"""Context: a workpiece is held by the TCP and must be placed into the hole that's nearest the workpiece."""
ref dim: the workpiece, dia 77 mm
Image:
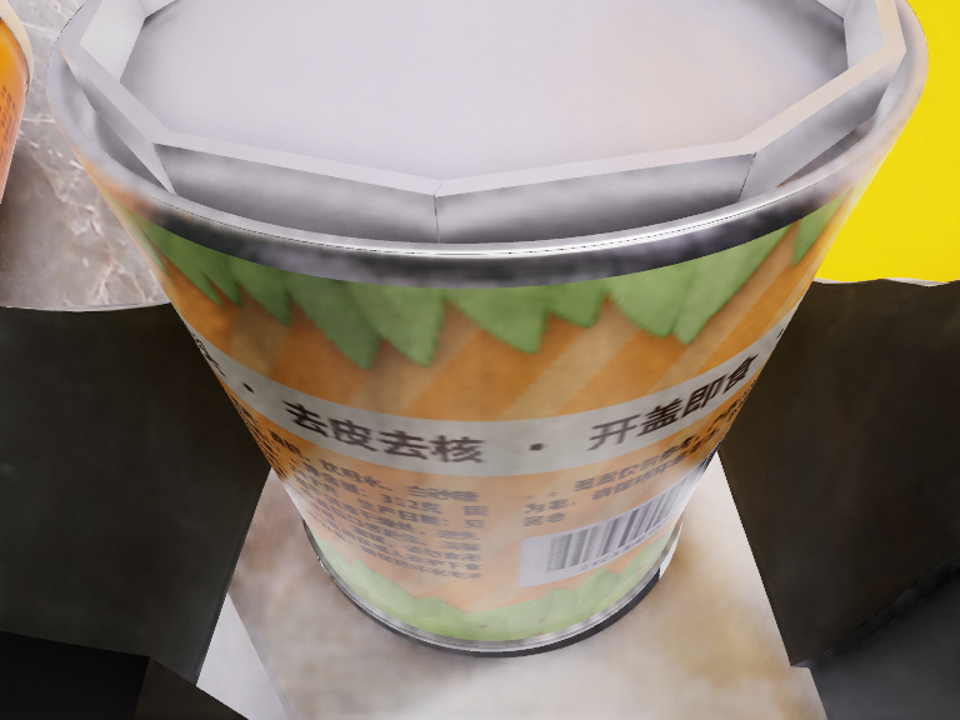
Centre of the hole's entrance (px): (492, 463)
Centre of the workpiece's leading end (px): (490, 445)
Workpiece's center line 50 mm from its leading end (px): (486, 256)
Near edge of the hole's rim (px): (491, 658)
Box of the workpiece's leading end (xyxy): [299, 308, 686, 652]
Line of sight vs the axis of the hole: 37°
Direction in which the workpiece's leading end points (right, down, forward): [0.03, 0.63, 0.78]
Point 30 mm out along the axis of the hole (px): (493, 359)
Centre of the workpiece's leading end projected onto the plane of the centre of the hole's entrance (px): (490, 465)
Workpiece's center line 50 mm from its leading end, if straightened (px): (491, 226)
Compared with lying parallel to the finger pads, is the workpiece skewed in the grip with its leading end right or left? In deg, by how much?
Left, 1°
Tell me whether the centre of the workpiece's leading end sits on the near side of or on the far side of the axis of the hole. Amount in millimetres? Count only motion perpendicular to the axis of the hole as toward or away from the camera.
Near side, 0.5 mm
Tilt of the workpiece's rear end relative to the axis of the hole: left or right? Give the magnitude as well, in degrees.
Left, 1°
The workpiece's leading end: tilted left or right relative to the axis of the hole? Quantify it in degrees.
Right, 1°
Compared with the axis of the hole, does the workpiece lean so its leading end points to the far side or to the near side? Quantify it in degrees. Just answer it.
Far side, 8°
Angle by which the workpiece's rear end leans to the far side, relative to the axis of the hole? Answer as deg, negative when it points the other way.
-8
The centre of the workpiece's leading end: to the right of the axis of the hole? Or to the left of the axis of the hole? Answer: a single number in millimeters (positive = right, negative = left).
-0.5
